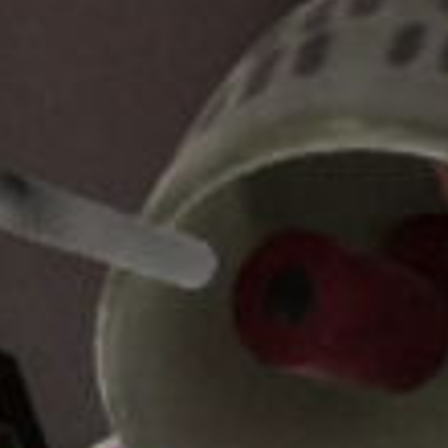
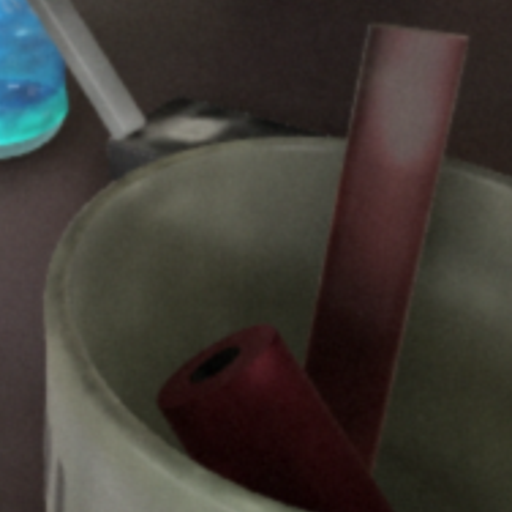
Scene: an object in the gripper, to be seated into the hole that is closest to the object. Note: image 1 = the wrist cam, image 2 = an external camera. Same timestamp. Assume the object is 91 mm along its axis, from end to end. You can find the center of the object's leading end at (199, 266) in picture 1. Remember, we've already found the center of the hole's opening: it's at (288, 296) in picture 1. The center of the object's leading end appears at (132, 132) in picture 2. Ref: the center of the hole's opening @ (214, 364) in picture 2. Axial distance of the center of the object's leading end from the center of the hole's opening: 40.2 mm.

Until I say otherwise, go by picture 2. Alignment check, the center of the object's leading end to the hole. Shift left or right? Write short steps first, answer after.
Leading end at (132, 132), hole at (214, 364)
Gap along the axis ≈ 40.2 mm
Pushed straight in, it lands at (260, 332)
Its miss has a component of 56.0 px right
Scale that way ≈ 5.91 px/mm
Offset = 56.0 / 5.91 = 9.5 mm
So: left

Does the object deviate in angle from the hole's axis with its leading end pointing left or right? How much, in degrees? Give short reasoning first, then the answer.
Leading end at (132, 132)
20 mm back along its center line: (70, 35)
If it were straight, that would be at (69, 35)
The difference has a component of 1.0 px right
At about 5.75 px/mm, that's 1.0 / 5.75 = 0.2 mm
Its back end leans asin(0.2 / 20) = 1° that way, so its leading end points left
So: 1 deg left

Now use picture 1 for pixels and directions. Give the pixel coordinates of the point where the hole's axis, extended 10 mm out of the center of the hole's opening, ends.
(257, 286)

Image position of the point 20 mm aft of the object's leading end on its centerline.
(112, 236)

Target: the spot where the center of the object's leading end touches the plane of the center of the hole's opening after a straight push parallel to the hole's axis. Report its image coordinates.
(335, 311)
